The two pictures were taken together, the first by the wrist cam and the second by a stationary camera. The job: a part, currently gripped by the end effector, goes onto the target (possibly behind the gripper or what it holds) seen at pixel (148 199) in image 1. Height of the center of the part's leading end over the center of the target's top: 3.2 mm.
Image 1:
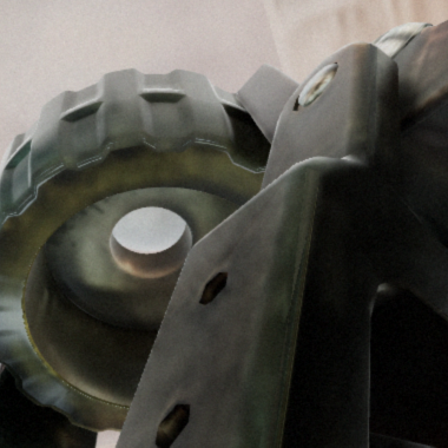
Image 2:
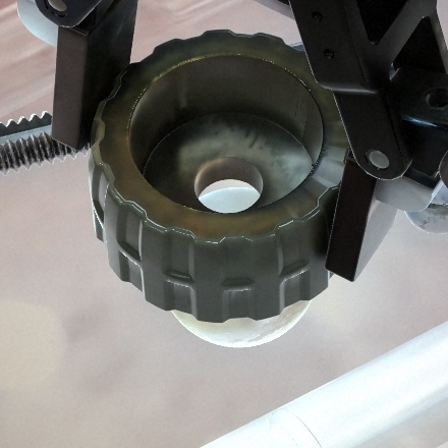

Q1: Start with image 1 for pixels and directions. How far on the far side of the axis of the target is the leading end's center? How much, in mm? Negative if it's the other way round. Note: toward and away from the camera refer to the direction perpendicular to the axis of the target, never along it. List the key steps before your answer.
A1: Image 1: leading end at (147, 218), target at (148, 199)
Image 2: leading end at (229, 209), target at (241, 217)
Let g be the gap along the axis, d the offset away from image 1's camera, and s the offset to the right in image 1
s ≈ 0.2 mm
In image 1 it looks 3.8 mm out along the axis: 0.38 g + 0.93 d = 3.8
In image 2 it looks 1.5 mm out along the axis: 0.64 g - 0.15 d - 0.76 s = 1.5
Solving: g = 3.2 mm, d = 2.8 mm
Answer: 2.8
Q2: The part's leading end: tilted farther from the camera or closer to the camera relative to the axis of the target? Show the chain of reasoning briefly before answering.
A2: Leading end at (147, 218)
20 mm back along its center line: (154, 274)
If it were straight, that would be at (144, 266)
The difference has a component of 7.5 px farther from the camera
At about 5.29 px/mm, that's 7.5 / 5.29 = 1.4 mm
Its tail end leans asin(1.4 / 20) = 4° that way, so its leading end points closer to the camera
Answer: Closer
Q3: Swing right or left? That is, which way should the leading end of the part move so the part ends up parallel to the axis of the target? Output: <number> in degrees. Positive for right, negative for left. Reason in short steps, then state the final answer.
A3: Leading end at (147, 218)
20 mm back along its center line: (154, 274)
If it were straight, that would be at (144, 266)
The difference has a component of 10.9 px right
At about 6.0 px/mm, that's 10.9 / 6.0 = 1.8 mm
Its tail end leans asin(1.8 / 20) = 5° that way, so its leading end points left
Answer: 5
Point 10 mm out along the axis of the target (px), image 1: (146, 219)
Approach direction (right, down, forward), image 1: [0.08, -0.37, 0.93]
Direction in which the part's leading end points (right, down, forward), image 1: [-0.01, -0.44, 0.90]
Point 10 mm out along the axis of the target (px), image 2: (242, 188)
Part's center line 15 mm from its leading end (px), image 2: (227, 171)
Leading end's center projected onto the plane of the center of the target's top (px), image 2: (229, 218)
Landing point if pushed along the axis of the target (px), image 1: (148, 211)
